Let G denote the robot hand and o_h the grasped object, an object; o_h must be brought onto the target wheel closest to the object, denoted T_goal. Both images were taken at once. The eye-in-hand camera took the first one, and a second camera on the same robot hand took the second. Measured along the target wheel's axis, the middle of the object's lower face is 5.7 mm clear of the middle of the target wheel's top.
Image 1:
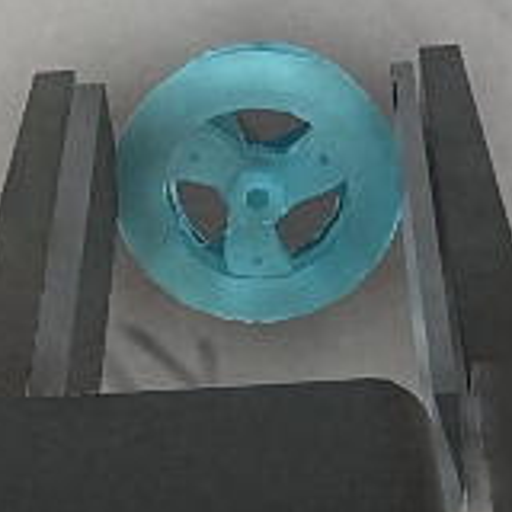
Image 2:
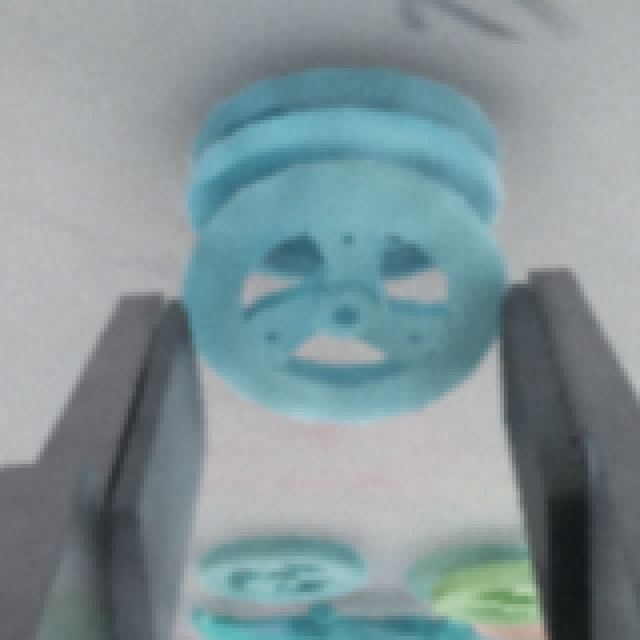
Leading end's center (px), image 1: (257, 177)
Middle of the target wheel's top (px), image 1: (259, 181)
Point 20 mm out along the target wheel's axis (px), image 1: (254, 186)
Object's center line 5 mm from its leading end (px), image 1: (257, 199)
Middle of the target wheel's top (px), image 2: (343, 226)
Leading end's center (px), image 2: (345, 281)
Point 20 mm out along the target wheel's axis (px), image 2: (347, 421)
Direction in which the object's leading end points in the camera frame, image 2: [-0.03, -0.62, 0.79]
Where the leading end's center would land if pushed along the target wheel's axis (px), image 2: (344, 228)
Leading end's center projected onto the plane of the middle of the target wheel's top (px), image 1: (259, 176)

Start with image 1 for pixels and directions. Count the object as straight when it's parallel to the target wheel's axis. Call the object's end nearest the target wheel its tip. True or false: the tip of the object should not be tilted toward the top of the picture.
True

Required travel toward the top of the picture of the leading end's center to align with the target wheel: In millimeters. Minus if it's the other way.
-0.5
